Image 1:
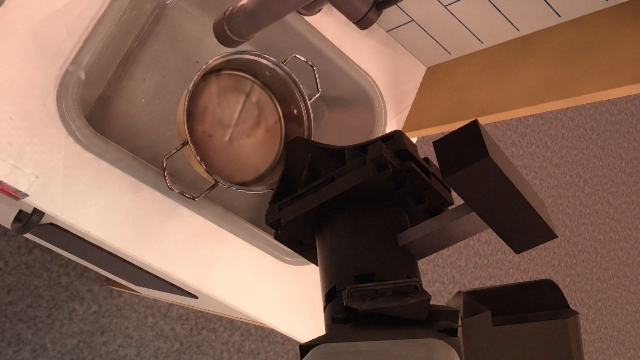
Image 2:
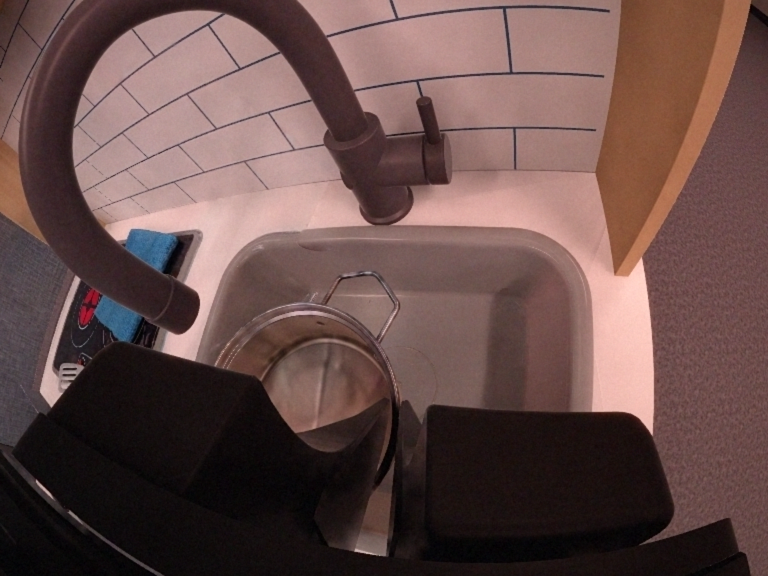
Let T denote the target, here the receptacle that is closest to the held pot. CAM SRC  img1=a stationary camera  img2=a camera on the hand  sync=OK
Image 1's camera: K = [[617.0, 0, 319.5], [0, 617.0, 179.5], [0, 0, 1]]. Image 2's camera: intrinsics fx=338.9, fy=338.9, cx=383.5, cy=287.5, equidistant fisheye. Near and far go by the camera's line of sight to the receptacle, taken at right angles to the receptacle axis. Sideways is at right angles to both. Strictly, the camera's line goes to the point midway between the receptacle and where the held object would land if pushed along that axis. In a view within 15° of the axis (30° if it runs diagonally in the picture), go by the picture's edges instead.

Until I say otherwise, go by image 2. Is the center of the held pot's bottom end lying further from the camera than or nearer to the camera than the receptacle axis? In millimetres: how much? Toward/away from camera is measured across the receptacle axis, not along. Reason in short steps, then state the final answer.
Image 2: leading end at (319, 419), receptacle at (349, 371)
Image 1: leading end at (233, 128), receptacle at (251, 104)
Let g be the gap along the axis, d the offset away from image 2's camera, and s the offset downward in image 2
s ≈ 28.3 mm
In image 2 it looks 2.3 mm out along the axis: 0.44 g + 0.88 d - 0.16 s = 2.3
In image 1 it looks -18.8 mm out along the axis: 0.49 g - 0.44 d - 0.75 s = -18.8
Solving: g = 8.2 mm, d = 3.6 mm
Answer: 3.6 mm further

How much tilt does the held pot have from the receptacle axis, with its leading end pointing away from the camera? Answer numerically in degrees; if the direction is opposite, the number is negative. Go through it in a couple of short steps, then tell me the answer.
If it were straight, the held pot would be seen about 28° from end-on
It's seen about 29° from end-on
Its back end leans 29 - 28 = 1° further from the camera, so its leading end points nearer to the camera
Answer: -1
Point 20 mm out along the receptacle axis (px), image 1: (263, 99)
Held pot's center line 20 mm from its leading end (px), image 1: (245, 124)
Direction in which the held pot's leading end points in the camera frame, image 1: [-0.55, 0.08, 0.83]
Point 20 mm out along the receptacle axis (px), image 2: (332, 362)
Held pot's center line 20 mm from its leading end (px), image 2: (298, 415)
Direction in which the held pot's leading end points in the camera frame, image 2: [0.30, 0.42, 0.85]
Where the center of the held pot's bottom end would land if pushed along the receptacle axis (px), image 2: (327, 420)
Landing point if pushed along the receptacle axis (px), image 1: (228, 130)

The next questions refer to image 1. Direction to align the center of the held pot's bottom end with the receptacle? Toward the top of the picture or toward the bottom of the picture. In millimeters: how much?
11.7 mm up

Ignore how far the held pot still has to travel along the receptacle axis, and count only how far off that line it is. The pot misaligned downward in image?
Yes
